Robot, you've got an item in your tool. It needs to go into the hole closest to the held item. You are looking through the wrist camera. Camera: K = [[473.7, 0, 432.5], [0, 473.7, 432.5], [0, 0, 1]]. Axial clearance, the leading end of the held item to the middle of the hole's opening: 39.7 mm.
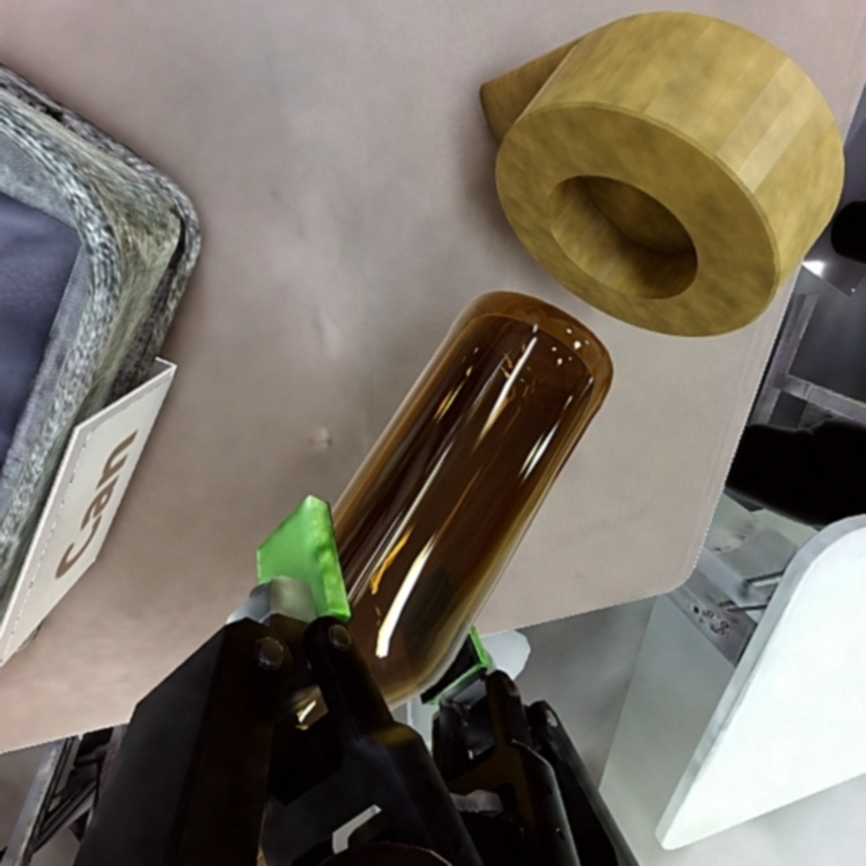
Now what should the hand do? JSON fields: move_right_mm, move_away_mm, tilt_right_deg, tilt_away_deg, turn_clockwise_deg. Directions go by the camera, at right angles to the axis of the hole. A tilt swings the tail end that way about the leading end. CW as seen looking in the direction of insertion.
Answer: {"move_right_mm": 0.5, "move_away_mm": 0.6, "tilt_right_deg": -4, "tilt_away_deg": 5, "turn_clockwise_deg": 0}
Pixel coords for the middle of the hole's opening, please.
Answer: [615, 243]
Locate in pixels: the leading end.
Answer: [544, 336]
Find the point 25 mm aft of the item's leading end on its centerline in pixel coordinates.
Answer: [504, 400]
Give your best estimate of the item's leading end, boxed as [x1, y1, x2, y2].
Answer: [479, 286, 615, 380]
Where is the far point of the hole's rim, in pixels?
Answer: [590, 276]
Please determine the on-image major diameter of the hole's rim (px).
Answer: 168
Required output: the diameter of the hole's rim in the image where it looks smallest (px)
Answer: 100
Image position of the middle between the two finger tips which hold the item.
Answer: [365, 551]
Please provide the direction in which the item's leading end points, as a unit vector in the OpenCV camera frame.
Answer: [0.54, -0.83, 0.13]
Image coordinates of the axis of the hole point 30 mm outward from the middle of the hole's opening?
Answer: [562, 314]
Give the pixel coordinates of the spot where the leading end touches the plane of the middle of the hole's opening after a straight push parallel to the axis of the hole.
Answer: [615, 241]
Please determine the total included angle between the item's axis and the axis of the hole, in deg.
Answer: 7
